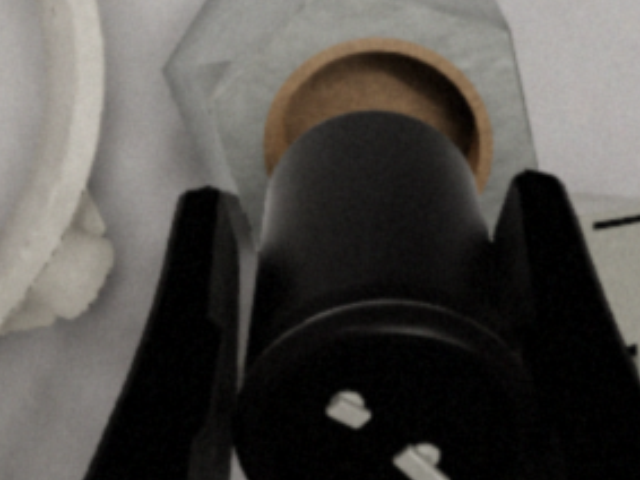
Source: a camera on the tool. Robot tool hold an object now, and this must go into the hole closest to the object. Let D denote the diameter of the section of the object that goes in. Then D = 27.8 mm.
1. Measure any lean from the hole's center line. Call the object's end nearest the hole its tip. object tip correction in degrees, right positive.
3

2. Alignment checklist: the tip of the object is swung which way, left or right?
left

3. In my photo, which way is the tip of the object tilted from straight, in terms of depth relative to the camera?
Toward the camera

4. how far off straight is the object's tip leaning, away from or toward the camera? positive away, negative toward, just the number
-7°
